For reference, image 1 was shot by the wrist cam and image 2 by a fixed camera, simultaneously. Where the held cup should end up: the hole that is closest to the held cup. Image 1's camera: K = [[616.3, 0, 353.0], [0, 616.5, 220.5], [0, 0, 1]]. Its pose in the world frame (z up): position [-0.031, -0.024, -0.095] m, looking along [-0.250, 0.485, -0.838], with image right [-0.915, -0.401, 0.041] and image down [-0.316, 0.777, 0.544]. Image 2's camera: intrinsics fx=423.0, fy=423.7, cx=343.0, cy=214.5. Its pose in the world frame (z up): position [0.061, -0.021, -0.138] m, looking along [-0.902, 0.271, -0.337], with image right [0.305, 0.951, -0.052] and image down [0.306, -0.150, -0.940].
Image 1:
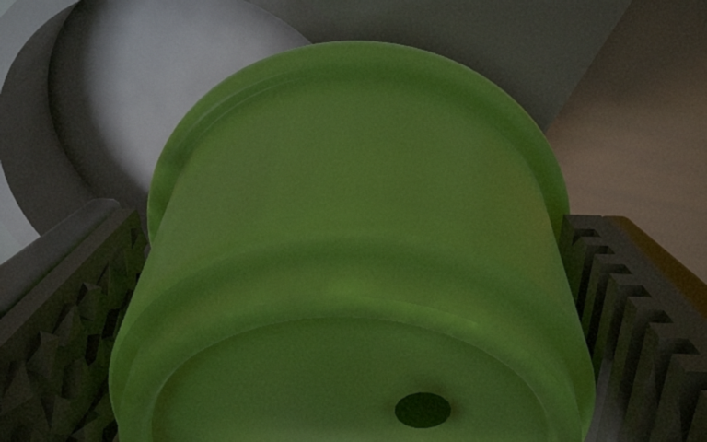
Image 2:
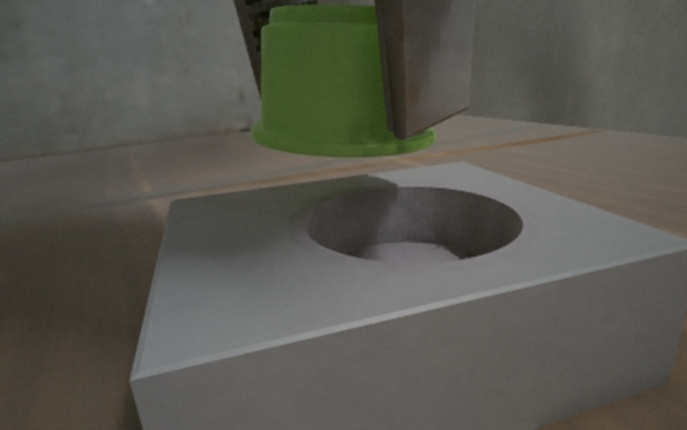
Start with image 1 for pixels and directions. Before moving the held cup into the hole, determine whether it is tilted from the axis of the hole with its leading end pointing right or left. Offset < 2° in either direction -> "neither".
right
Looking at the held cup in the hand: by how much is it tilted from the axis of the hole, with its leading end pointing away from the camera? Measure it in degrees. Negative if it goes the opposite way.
-3
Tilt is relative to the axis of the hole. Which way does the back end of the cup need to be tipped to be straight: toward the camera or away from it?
The back end needs to be tipped toward the camera.
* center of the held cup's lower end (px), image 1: (357, 238)
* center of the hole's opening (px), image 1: (189, 173)
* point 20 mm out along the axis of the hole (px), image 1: (158, 253)
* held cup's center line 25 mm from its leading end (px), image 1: (350, 404)
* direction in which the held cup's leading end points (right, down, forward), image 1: [0.03, -0.57, 0.82]
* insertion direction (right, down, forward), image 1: [-0.04, -0.54, 0.84]
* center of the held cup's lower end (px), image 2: (343, 136)
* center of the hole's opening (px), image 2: (409, 216)
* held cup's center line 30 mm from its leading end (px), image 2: (345, 17)
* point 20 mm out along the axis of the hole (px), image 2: (409, 136)
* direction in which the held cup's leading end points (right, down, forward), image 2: [-0.02, 0.93, 0.36]
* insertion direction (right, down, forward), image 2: [0.05, 0.94, 0.34]
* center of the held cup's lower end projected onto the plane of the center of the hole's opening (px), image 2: (346, 197)
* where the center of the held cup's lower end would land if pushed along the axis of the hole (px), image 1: (351, 170)
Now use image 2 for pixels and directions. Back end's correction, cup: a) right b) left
b
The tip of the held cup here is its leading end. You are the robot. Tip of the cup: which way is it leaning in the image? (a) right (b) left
b
